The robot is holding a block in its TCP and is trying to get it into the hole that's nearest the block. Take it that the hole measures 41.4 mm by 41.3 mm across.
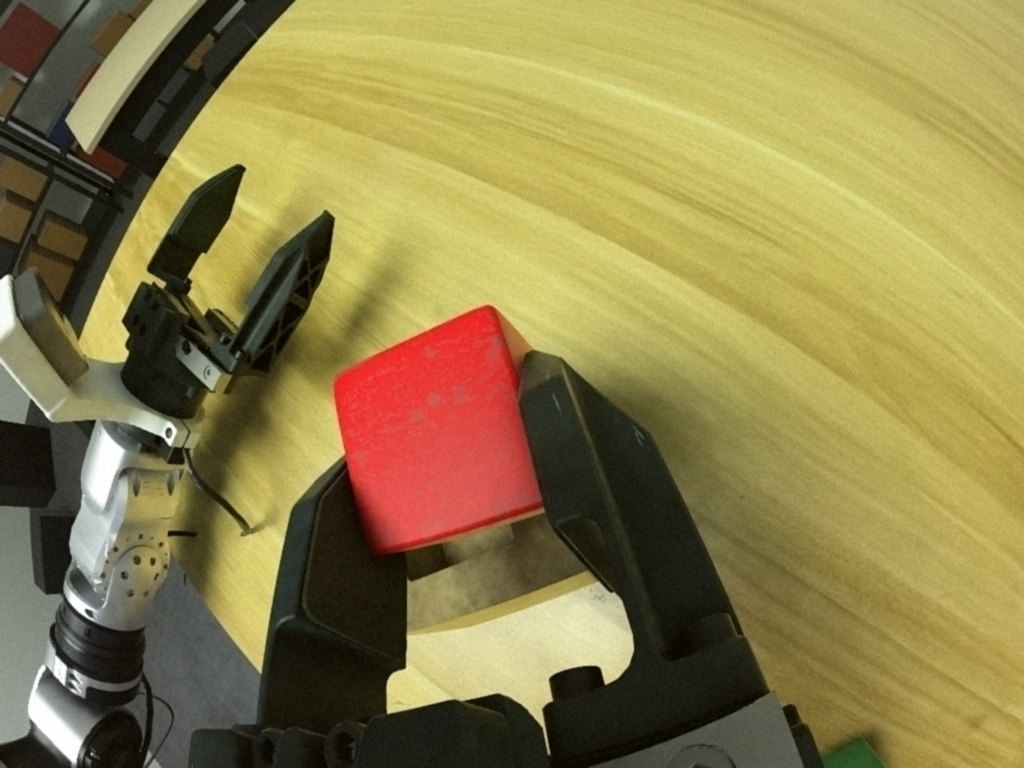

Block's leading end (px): (496, 449)
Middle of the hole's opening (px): (441, 501)
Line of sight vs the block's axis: 20°
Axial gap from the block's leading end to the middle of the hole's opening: 11.1 mm
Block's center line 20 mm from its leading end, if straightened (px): (450, 430)
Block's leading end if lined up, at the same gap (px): (418, 496)
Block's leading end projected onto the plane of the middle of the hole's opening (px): (516, 457)
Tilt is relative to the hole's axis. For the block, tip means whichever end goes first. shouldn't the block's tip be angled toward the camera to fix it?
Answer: yes
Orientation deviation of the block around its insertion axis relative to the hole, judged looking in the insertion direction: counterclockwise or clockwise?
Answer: clockwise
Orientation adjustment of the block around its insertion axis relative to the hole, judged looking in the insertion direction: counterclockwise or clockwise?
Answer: counterclockwise
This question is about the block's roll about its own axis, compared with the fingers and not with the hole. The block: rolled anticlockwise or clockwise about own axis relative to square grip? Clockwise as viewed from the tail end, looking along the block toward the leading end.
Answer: Clockwise
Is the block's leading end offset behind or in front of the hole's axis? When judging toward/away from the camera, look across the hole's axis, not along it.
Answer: In front
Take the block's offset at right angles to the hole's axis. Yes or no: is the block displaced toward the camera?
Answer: Yes
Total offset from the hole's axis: 29.1 mm
